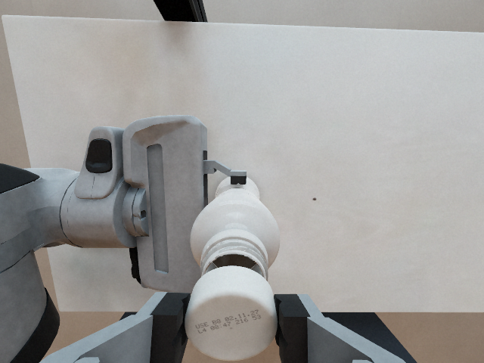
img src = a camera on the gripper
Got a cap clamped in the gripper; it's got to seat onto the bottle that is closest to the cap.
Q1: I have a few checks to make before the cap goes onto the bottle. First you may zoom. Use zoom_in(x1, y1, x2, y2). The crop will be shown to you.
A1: zoom_in(170, 210, 320, 360)
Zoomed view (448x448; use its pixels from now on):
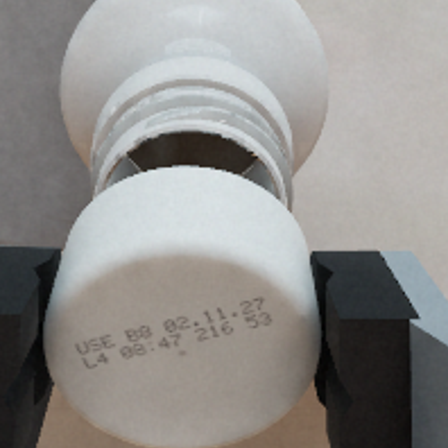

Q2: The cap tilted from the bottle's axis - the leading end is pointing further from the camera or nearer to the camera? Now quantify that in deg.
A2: nearer, 5°

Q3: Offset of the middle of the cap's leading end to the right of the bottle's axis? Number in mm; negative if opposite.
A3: 0

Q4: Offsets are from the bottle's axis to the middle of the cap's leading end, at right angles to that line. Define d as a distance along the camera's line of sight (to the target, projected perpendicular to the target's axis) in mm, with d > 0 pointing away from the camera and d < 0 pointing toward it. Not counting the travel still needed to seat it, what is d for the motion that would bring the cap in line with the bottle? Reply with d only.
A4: -4
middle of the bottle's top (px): (189, 213)
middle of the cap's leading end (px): (186, 267)
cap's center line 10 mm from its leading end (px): (183, 333)
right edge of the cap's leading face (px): (307, 271)
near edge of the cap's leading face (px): (191, 164)
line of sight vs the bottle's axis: 40°
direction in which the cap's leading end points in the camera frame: [0.00, -0.24, 0.97]
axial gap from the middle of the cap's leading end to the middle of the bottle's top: 6 mm
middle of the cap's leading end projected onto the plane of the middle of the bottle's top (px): (188, 234)
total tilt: 5°
